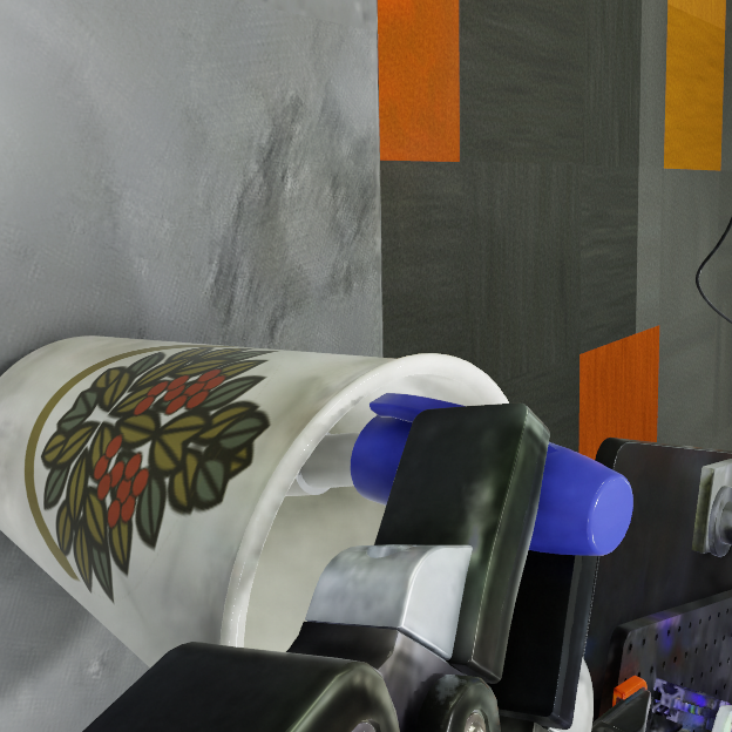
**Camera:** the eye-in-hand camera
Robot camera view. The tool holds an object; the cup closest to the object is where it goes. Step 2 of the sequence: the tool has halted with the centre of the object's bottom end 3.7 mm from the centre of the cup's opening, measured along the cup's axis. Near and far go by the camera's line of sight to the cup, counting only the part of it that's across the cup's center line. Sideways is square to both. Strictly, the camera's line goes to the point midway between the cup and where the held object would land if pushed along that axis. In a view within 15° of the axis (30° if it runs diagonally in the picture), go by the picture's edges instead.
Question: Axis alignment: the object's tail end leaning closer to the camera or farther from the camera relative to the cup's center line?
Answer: closer

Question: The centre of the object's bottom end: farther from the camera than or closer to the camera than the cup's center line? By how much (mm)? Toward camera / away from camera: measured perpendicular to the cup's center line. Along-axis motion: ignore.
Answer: closer, 25.1 mm

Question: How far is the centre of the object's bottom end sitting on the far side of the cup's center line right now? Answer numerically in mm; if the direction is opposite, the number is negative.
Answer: -25.1

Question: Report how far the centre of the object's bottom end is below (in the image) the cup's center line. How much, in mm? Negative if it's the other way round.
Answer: -19.0

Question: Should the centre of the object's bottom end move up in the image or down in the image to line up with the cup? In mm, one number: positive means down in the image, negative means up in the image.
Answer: 19.0

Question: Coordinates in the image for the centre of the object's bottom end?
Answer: (386, 454)

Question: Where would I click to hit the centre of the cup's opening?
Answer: (414, 570)

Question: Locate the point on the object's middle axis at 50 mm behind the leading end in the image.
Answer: (612, 516)

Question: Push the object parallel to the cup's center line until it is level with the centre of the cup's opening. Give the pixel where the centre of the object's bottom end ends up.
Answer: (372, 450)

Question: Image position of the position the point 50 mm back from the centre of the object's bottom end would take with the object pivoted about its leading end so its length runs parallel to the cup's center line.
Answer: (623, 521)
